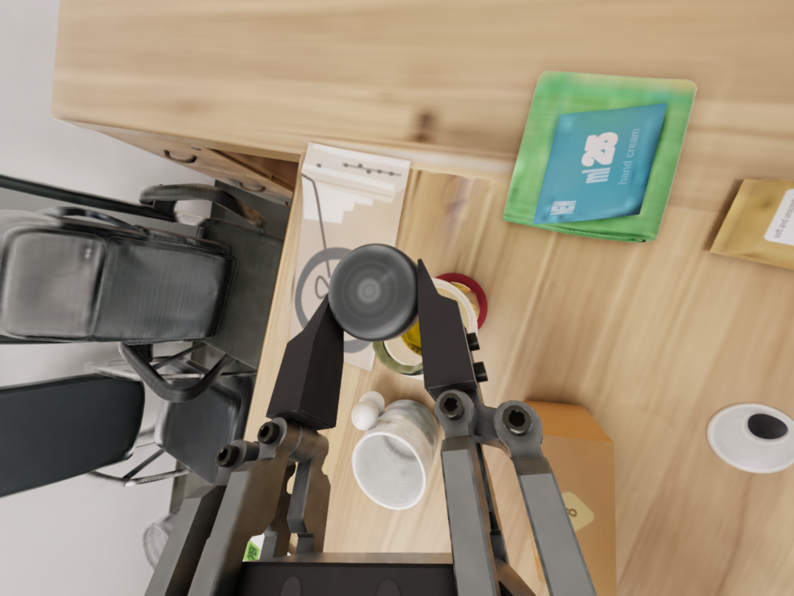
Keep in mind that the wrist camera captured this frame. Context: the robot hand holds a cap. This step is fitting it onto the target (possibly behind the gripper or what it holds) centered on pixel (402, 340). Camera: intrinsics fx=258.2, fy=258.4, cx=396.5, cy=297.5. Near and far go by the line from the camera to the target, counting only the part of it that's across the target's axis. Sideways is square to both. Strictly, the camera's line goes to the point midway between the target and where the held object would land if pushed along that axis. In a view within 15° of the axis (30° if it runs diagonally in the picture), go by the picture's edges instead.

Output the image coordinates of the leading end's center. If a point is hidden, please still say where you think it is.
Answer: (380, 294)
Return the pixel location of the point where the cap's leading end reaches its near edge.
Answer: (424, 277)
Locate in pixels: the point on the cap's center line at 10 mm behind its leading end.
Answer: (372, 291)
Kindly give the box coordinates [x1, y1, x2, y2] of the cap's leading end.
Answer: [339, 248, 426, 340]
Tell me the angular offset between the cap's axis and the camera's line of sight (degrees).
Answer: 21
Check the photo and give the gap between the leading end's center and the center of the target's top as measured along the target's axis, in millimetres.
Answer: 22.6
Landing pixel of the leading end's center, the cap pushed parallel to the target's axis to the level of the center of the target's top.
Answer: (397, 292)
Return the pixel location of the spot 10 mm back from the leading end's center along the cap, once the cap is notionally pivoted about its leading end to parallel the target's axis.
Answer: (371, 294)
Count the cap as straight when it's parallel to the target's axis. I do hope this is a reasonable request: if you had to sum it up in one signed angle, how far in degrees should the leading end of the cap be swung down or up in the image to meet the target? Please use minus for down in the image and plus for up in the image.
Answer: +6°
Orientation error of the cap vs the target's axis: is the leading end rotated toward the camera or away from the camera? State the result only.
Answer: Away
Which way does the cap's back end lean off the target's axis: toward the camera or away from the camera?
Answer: Toward
